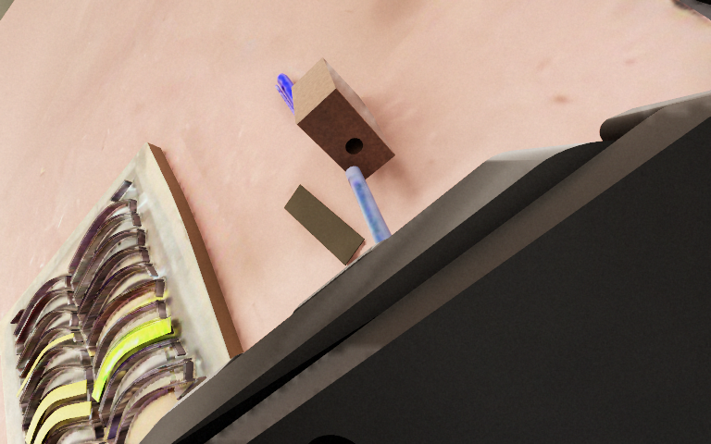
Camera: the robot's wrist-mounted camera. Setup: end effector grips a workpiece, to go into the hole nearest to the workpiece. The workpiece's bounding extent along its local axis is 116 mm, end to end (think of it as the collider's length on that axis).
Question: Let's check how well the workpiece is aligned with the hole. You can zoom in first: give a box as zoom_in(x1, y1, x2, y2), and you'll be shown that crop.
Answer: zoom_in(290, 110, 390, 210)
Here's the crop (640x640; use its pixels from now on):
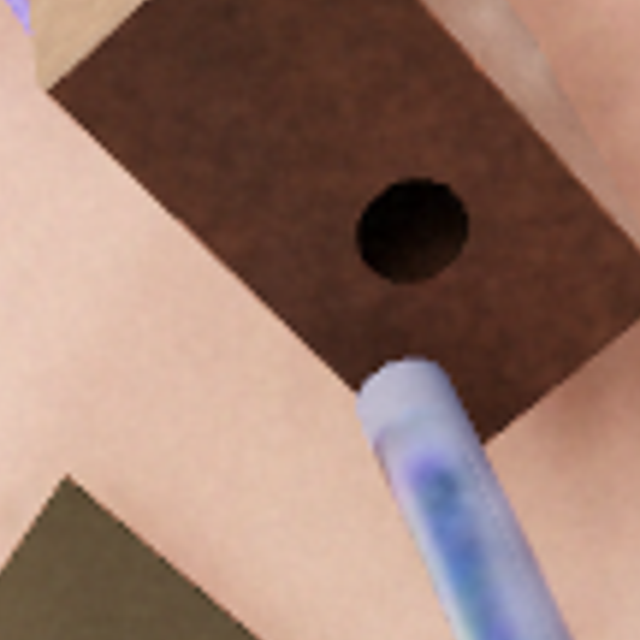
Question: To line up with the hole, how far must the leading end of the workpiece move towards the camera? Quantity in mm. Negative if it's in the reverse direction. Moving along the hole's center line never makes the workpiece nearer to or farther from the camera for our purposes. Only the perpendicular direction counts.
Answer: 10.0
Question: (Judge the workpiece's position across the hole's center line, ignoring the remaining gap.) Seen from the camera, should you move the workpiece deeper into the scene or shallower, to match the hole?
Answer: Shallower
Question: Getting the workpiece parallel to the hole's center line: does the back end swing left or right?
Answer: Left
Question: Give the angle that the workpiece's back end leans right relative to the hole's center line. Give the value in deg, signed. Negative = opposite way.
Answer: 4
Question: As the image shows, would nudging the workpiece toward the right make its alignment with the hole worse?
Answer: No
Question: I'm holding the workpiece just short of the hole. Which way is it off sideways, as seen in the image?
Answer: Left.
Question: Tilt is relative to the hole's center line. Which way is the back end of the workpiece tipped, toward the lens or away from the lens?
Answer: Away from the lens
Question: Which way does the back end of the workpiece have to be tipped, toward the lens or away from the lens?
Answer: Toward the lens
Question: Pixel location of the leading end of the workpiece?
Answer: [403, 400]
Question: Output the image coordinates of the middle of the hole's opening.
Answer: [412, 231]
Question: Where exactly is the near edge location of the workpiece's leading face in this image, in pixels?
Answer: [390, 364]
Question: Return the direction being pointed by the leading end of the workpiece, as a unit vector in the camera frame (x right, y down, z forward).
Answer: [-0.29, -0.69, 0.66]
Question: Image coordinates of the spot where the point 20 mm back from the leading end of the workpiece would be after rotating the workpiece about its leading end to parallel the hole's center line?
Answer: [452, 542]
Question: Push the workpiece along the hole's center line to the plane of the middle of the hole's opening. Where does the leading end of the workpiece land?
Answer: [391, 366]
